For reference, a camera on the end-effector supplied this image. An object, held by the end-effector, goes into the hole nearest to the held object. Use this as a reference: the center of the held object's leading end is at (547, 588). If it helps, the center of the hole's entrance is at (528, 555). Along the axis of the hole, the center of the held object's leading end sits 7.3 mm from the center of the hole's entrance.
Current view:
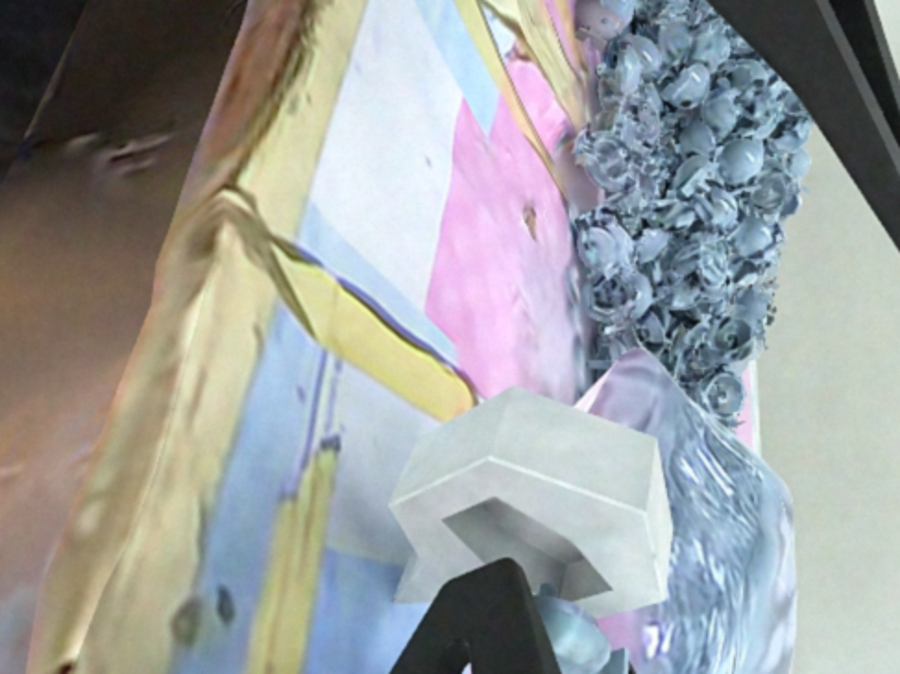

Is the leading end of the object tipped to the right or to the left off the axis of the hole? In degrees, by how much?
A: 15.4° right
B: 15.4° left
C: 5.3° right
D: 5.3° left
D
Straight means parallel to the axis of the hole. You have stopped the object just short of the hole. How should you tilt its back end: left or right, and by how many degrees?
Left, 5.3°
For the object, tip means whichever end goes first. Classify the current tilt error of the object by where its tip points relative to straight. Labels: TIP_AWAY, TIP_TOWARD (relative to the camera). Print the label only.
TIP_AWAY
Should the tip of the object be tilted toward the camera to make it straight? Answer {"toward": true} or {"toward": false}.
{"toward": true}
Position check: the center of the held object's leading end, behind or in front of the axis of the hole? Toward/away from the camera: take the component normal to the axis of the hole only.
In front
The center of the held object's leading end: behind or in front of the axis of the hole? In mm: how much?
In front, 2.7 mm
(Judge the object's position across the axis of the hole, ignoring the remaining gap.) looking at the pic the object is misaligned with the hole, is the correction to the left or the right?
to the left
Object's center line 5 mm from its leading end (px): (544, 612)
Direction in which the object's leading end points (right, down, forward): [0.08, -0.67, 0.74]
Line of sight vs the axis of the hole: 59.2°
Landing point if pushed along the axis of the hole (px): (555, 554)
